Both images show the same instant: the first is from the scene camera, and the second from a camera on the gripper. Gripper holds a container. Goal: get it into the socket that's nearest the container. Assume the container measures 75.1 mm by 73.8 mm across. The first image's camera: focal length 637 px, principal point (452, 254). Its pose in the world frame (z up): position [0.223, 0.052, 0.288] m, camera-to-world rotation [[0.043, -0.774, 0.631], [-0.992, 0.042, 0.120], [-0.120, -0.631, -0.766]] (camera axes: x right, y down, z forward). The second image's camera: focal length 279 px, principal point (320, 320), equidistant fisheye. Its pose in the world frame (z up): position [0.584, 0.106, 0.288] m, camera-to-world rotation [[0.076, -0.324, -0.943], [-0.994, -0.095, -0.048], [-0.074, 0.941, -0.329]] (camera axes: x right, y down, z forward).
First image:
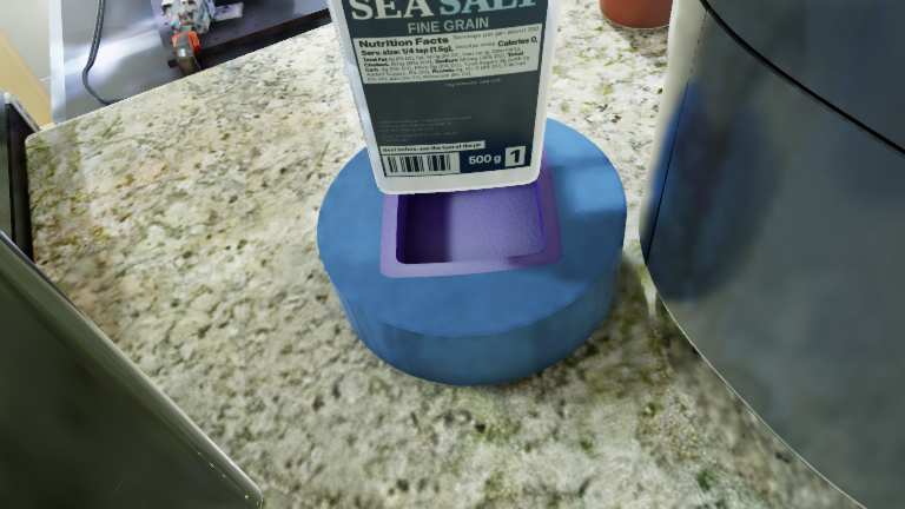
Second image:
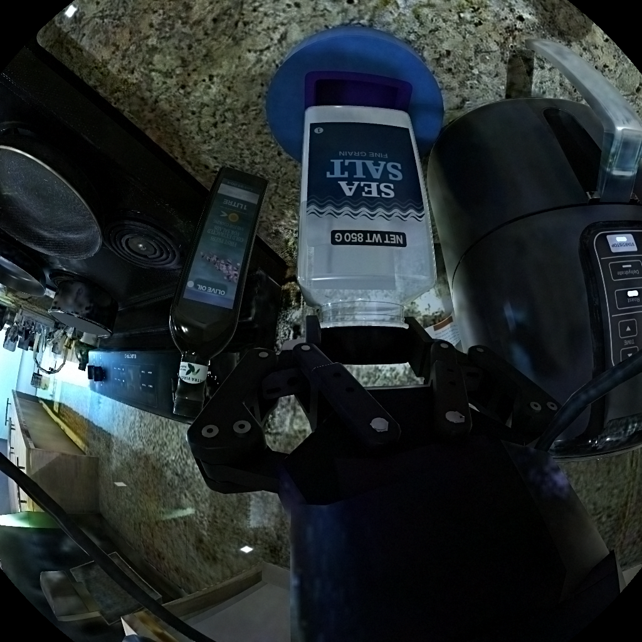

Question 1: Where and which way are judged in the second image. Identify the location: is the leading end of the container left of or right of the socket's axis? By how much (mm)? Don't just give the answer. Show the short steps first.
Leading end at (354, 138), socket at (355, 117)
Gap along the axis ≈ 46.6 mm
Pushed straight in, it lands at (353, 112)
Its miss has a component of 1.3 px left
Scale that way ≈ 1.12 px/mm
Offset = 1.3 / 1.12 = 1.2 mm
Final answer: 1.2 mm left
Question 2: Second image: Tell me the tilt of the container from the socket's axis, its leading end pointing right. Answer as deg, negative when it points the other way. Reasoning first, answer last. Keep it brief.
Leading end at (354, 138)
50 mm back along its center line: (357, 188)
If it were straight, that would be at (354, 178)
The difference has a component of 3.2 px right
At about 1.48 px/mm, that's 3.2 / 1.48 = 2.2 mm
Its back end leans asin(2.2 / 50) = 3° that way, so its leading end points left
Final answer: -3
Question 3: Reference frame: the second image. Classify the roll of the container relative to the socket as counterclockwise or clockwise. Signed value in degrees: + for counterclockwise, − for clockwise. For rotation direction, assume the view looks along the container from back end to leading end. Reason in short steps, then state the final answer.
Across its leading end, its midline runs from (308, 138) to (398, 141)
Matched to the socket, that would run from (308, 137) to (398, 142)
So it's rolled about 2° counterclockwise
Final answer: 2
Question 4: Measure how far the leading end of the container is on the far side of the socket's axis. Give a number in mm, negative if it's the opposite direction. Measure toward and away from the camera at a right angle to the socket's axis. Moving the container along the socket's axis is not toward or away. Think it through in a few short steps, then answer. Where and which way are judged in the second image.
The second image: leading end at (354, 138), socket at (355, 117)
The first image: leading end at (454, 128), socket at (467, 204)
Let g be the gap along the axis, d the offset away from the second image's camera, and s the offset to the right in the second image
s ≈ -1.1 mm
In the second image it looks 17.8 mm out along the axis: 0.48 g + 0.88 d = 17.8
In the first image it looks 36.2 mm out along the axis: 0.7 g - 0.72 d + 0.03 s = 36.2
Solving: g = 46.5 mm, d = -5.1 mm
Final answer: -5.1
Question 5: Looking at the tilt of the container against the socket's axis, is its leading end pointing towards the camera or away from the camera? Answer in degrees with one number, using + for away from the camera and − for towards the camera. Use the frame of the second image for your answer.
-13
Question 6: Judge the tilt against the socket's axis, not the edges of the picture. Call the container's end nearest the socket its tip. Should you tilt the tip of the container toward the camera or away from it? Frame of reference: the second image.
away
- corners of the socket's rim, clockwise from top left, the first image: (400, 161), (533, 148), (547, 254), (394, 267)
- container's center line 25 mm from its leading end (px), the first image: (451, 92)
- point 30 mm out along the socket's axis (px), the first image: (461, 161)
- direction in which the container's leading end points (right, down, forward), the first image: [0.05, 0.46, 0.89]
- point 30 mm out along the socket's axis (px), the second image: (355, 133)
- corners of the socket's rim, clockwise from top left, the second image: (313, 77), (404, 87), (388, 153), (313, 146)
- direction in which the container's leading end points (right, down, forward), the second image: [0.01, -0.99, 0.12]
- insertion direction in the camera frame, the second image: [0.07, -0.94, 0.33]
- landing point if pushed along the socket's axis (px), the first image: (464, 197)
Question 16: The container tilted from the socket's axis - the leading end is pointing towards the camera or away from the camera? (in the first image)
away
